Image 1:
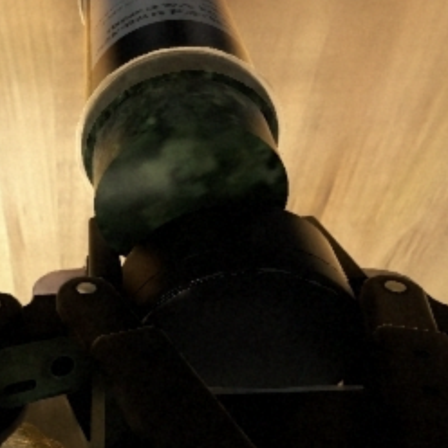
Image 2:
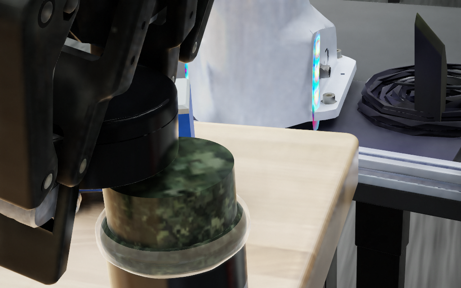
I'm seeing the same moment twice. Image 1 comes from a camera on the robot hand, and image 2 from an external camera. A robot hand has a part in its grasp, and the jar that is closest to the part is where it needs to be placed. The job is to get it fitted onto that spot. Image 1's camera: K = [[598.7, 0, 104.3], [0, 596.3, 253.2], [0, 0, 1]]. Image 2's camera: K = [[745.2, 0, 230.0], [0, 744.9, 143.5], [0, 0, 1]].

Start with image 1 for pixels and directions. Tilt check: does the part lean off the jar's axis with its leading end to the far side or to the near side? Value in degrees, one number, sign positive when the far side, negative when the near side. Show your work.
Leading end at (224, 291)
10 mm back along its center line: (232, 323)
If it were straight, that would be at (231, 326)
The difference has a component of 2.2 px to the near side
At about 2.86 px/mm, that's 2.2 / 2.86 = 0.8 mm
Its rear end leans asin(0.8 / 10) = 5° that way, so its leading end points to the far side
Answer: 5
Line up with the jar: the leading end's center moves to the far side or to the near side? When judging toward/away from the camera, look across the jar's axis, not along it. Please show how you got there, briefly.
Image 1: leading end at (224, 291), jar at (190, 205)
Image 2: leading end at (95, 149), jar at (167, 164)
Let g be the gap along the axis, d the offset away from image 1's camera, and s the offset to the right in image 1
s ≈ 3.3 mm
In image 1 it looks 20.7 mm out along the axis: 0.65 g + 0.76 d - 0.01 s = 20.7
In image 2 it looks -20.9 mm across the axis (right is positive): -0.99 d - 0.15 s = -20.9
Solving: g = 7.8 mm, d = 20.6 mm
Answer: Near side
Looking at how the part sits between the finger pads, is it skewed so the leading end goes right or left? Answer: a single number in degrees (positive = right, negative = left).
0
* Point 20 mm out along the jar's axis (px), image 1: (203, 272)
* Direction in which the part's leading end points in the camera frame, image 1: [-0.01, -0.64, 0.77]
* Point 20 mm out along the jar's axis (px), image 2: (161, 104)
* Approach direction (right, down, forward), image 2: [0.06, 0.90, 0.43]
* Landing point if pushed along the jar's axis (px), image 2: (99, 172)
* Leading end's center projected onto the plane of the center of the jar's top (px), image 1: (218, 267)
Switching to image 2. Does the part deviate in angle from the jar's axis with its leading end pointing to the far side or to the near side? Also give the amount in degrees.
Far side, 1°
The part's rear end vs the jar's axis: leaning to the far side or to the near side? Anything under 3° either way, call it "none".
none
